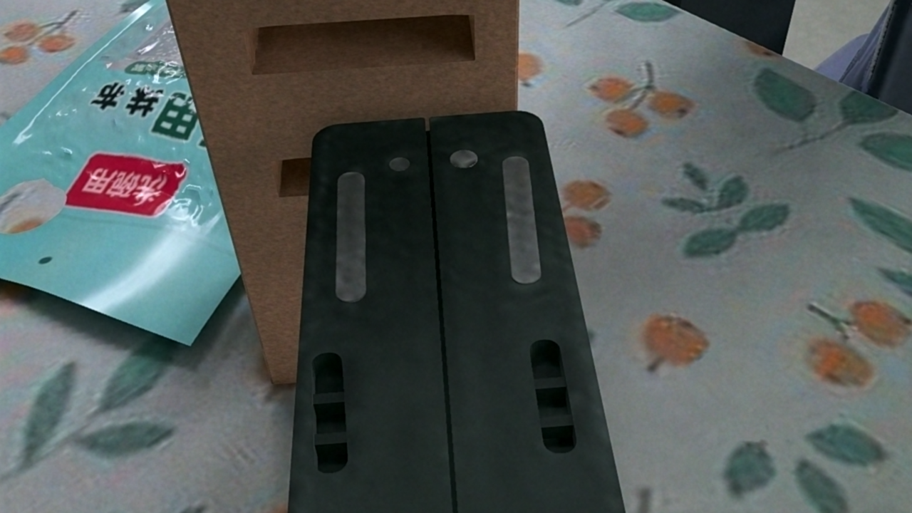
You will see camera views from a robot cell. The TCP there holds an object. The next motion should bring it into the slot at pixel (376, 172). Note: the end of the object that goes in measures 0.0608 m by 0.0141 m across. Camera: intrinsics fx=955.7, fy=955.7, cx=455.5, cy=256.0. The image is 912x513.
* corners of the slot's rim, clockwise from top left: (270, 160), (477, 146), (477, 183), (278, 197)
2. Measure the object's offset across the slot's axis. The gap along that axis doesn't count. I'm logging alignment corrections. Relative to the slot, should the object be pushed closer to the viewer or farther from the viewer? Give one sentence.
It should be pushed farther from the viewer.
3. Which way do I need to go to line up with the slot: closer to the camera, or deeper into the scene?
Deeper into the scene.
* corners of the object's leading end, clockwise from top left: (323, 124), (529, 109), (529, 149), (330, 164)
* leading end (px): (428, 137)
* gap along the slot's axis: 17.2 mm
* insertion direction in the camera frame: [-0.07, -0.71, 0.71]
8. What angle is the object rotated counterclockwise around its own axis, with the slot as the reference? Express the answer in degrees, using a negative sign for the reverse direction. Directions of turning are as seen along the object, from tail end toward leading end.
0.7
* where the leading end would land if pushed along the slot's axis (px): (425, 99)
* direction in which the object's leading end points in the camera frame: [-0.07, -0.71, 0.70]
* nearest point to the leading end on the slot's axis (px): (376, 210)
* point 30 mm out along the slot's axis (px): (377, 240)
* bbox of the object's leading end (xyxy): [323, 109, 529, 164]
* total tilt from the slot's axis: 0.1°
